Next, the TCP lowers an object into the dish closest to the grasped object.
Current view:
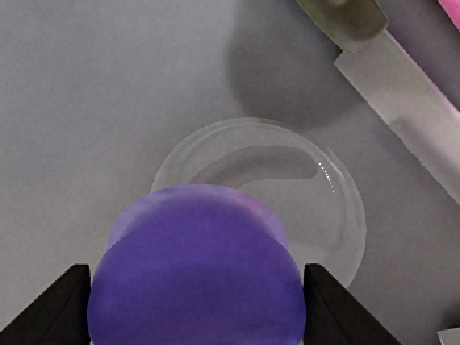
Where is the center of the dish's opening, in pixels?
(253, 223)
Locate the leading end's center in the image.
(198, 248)
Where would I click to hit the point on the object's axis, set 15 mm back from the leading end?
(196, 314)
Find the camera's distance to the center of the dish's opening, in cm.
16.7 cm
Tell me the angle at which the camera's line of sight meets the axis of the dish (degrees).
26°
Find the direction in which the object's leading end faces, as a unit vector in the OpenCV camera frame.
[-0.01, -0.49, 0.87]
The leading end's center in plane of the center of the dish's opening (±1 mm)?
No
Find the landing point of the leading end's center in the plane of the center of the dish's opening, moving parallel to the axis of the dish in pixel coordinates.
(226, 182)
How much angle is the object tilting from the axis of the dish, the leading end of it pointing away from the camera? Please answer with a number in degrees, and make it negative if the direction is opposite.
-20
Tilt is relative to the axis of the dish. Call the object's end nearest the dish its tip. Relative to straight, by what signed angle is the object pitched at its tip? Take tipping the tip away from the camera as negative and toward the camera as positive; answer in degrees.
+20°
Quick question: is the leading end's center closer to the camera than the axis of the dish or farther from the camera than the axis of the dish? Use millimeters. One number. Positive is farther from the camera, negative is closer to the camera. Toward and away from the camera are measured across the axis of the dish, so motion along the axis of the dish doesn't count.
-8.6
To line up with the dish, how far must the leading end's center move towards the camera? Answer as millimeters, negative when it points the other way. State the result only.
-8.6
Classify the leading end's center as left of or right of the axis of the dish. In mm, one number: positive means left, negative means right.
10.6
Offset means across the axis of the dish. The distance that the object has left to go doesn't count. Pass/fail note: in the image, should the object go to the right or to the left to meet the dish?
To the right
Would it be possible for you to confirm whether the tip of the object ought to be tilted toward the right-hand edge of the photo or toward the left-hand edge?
It ought to be tilted toward the right-hand edge.
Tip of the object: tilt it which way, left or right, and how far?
16° to the right
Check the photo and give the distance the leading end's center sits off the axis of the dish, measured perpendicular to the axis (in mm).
13.6 mm
